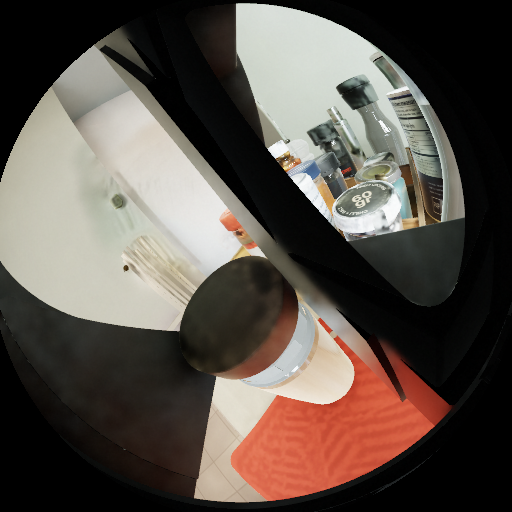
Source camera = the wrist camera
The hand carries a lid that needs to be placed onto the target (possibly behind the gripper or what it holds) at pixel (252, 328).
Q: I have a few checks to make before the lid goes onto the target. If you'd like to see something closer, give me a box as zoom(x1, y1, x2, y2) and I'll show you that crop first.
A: zoom(190, 250, 380, 440)
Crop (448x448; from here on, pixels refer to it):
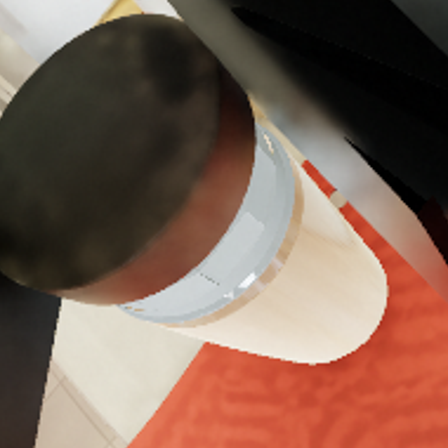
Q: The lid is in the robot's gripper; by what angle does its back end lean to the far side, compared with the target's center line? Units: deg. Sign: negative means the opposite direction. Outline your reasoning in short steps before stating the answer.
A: Leading end at (120, 165)
10 mm back along its center line: (83, 140)
If it were straight, that would be at (82, 134)
The difference has a component of 4.3 px to the near side
At about 3.05 px/mm, that's 4.3 / 3.05 = 1.4 mm
Its back end leans asin(1.4 / 10) = 8° that way, so its leading end points to the far side
Final answer: -8
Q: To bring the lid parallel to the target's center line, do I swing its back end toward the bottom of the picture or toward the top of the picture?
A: Up
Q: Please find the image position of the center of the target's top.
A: (147, 185)
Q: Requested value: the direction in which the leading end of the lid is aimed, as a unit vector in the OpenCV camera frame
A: [0.55, 0.63, 0.56]
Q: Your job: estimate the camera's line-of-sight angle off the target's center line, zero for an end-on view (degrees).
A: 50°
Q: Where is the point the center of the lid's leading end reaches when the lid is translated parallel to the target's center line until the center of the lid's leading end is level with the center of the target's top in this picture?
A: (146, 185)
